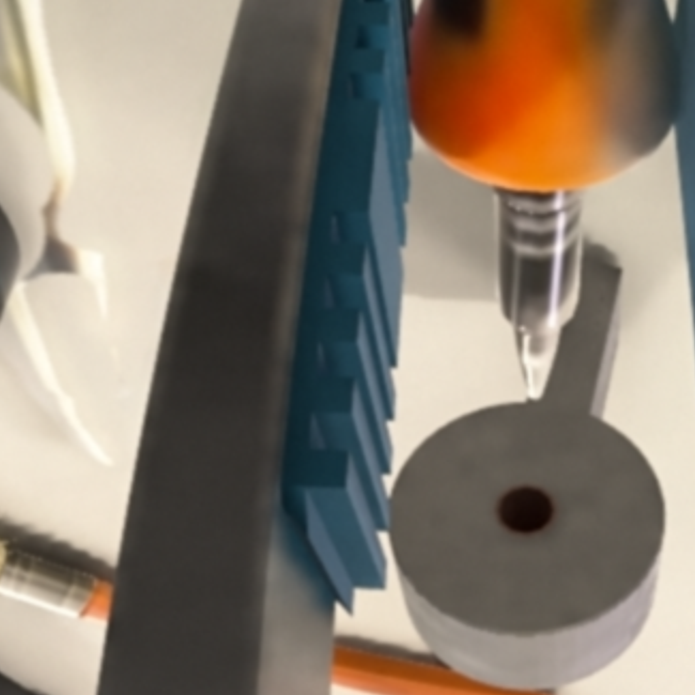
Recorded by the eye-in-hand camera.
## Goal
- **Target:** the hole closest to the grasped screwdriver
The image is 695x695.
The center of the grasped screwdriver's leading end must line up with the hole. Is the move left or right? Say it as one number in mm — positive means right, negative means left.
-1.7
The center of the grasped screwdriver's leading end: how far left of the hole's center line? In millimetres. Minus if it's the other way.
-1.7
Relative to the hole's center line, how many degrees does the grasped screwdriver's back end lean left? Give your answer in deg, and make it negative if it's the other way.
-1.5
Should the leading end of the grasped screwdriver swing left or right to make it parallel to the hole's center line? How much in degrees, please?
1.5° right
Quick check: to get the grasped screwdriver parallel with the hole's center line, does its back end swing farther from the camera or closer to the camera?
Farther
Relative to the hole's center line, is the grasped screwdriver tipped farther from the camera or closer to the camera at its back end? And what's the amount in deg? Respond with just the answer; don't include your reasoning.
3.8° closer
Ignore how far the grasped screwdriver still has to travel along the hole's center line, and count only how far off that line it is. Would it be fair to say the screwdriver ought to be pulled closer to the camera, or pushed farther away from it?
pushed
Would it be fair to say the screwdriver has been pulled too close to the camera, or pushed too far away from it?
pulled
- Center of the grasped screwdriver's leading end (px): (535, 392)
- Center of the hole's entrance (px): (525, 510)
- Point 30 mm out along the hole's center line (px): (520, 382)
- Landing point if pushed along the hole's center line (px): (539, 542)
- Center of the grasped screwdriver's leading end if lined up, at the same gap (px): (519, 356)
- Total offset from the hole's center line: 5.6 mm
